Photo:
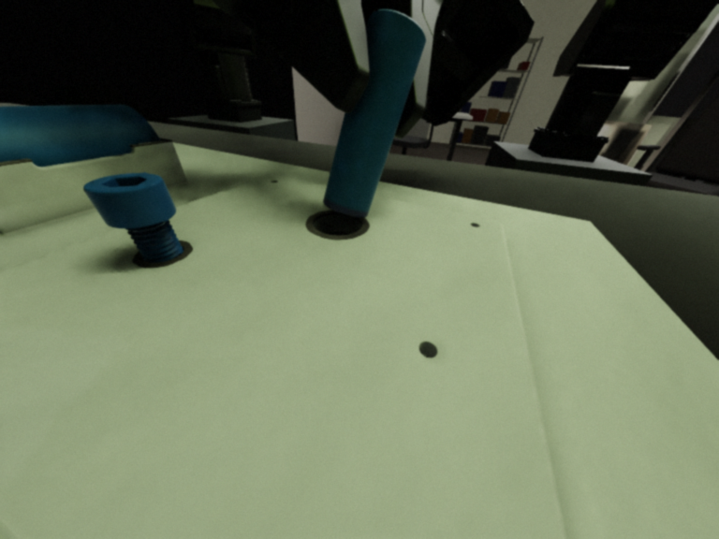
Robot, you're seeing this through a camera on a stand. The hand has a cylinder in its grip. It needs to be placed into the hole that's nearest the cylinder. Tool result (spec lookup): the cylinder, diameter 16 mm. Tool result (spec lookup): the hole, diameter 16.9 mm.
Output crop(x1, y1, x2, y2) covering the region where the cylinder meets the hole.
crop(190, 0, 530, 340)
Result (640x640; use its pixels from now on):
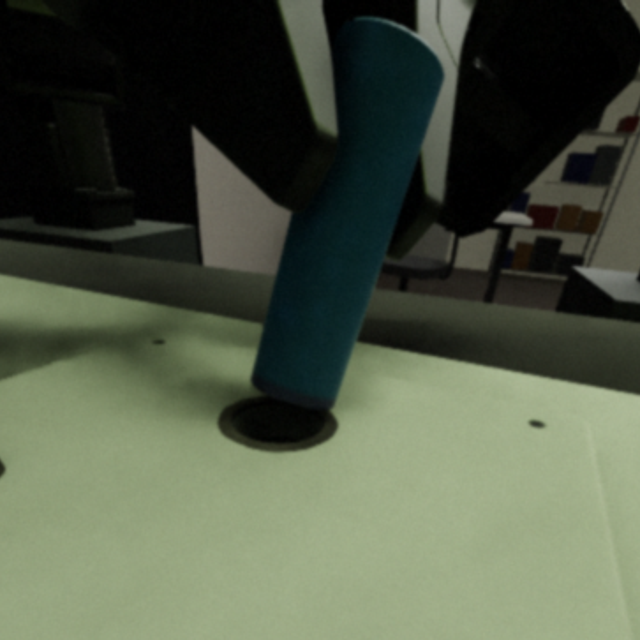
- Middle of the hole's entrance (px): [278, 420]
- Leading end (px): [292, 395]
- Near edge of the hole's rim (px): [277, 443]
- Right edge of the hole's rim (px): [325, 421]
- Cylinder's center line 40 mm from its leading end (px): [368, 134]
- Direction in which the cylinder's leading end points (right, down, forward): [-0.31, 0.87, 0.40]
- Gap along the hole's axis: 4 mm
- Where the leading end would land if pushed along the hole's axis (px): [291, 413]

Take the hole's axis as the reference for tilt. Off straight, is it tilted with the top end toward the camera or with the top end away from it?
Top away

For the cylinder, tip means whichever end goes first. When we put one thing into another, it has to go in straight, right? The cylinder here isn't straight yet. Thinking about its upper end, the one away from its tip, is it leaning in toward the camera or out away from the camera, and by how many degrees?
Out away from the camera, 12 degrees.

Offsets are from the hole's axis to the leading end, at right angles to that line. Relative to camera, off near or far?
Far

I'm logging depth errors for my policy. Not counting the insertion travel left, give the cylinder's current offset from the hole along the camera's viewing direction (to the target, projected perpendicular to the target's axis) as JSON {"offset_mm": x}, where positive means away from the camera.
{"offset_mm": 3}

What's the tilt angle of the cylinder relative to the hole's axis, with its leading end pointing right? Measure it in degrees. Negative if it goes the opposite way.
-15
